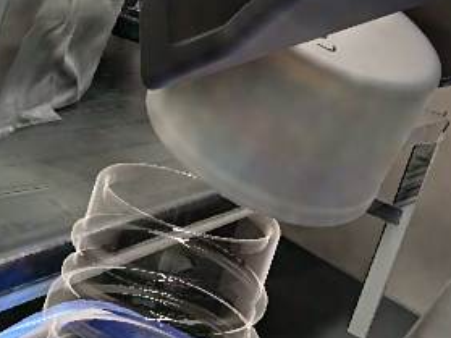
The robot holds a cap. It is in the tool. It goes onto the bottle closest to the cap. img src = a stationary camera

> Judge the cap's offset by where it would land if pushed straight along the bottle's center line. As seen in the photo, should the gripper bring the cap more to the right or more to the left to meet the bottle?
It should bring it more to the left.
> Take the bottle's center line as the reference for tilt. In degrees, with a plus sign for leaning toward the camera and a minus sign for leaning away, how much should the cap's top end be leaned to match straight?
-18°
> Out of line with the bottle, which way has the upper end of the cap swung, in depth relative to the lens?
Toward the lens
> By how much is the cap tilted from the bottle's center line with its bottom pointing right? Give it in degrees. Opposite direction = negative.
-8
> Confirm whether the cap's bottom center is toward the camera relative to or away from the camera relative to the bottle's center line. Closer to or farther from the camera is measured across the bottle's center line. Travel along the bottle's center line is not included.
Toward
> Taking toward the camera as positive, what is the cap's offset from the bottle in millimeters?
6.5 mm
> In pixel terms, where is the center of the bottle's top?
(190, 199)
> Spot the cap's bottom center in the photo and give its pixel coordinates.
(262, 139)
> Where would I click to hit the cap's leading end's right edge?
(372, 193)
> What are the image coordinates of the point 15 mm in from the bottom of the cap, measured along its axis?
(302, 66)
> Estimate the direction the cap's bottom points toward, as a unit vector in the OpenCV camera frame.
[-0.42, 0.80, 0.43]
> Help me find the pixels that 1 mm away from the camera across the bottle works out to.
1.7
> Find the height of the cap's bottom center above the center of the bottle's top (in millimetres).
15.3
